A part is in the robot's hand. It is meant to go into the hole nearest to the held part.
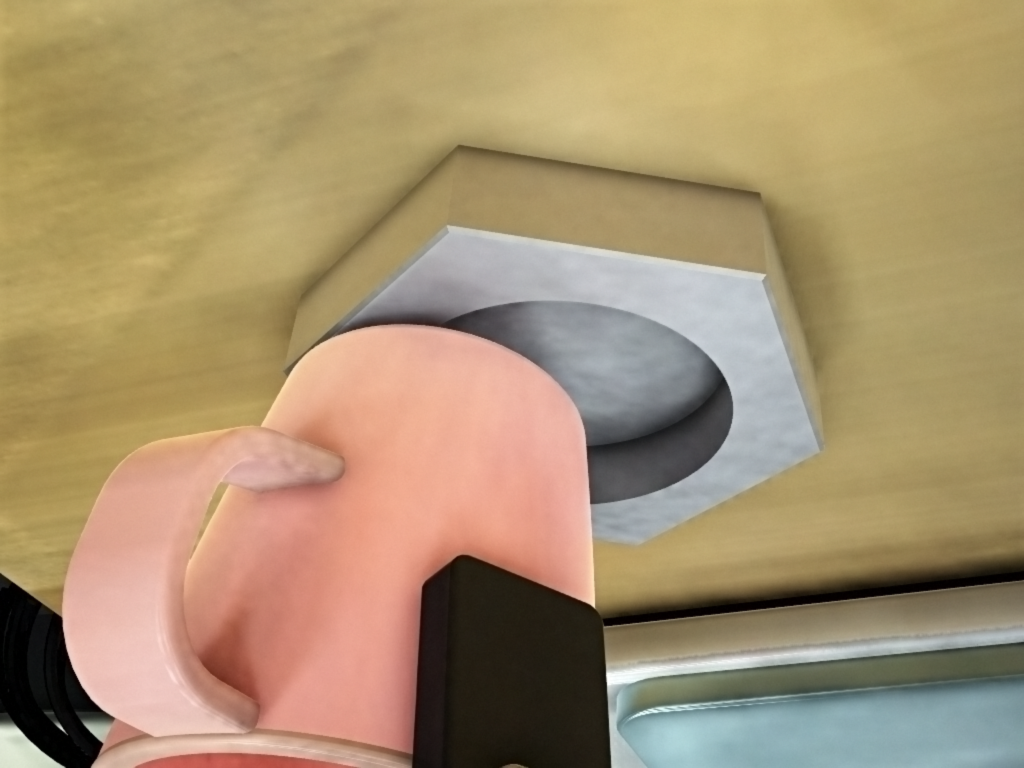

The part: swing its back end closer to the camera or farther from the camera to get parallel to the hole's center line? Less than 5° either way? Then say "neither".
neither

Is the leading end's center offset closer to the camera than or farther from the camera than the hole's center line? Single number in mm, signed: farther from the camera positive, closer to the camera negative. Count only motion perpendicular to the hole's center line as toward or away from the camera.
-1.3

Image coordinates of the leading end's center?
(436, 417)

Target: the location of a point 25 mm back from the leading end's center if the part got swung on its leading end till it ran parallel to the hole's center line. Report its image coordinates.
(417, 558)

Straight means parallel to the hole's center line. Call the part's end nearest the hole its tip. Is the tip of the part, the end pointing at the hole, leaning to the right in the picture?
Yes

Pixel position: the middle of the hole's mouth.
(558, 414)

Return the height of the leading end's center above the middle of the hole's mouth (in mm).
3.9

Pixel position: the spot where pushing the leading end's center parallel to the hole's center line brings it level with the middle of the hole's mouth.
(439, 398)

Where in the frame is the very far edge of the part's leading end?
(434, 497)

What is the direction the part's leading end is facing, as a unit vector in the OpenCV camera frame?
[0.14, -0.78, 0.61]
